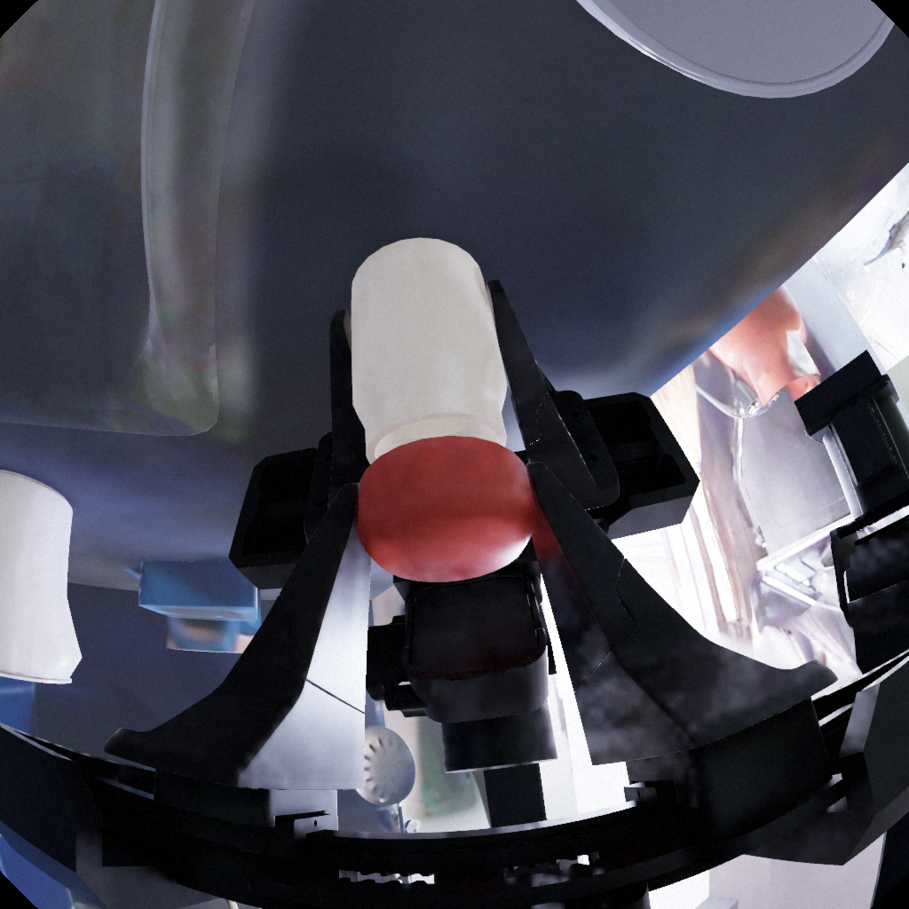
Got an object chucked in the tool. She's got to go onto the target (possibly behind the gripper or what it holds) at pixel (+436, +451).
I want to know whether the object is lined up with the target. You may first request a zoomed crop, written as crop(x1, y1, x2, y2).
crop(300, 410, 540, 650)
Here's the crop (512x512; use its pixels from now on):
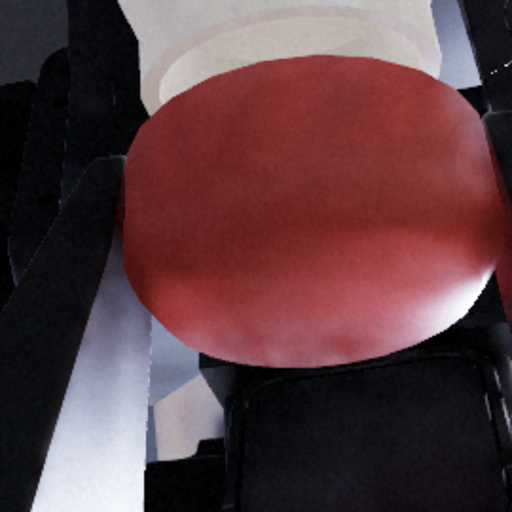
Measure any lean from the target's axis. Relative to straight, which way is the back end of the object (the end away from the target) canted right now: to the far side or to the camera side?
Camera side
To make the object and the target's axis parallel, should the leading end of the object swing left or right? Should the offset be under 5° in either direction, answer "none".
none
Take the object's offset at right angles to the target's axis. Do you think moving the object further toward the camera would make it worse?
No
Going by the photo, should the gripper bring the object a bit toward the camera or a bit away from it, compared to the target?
A bit toward the camera, 6.6 mm.
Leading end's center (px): (307, 174)
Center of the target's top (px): (292, 88)
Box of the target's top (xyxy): [142, 7, 439, 149]
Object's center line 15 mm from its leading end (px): (319, 291)
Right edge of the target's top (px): (442, 69)
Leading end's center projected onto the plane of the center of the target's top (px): (299, 112)
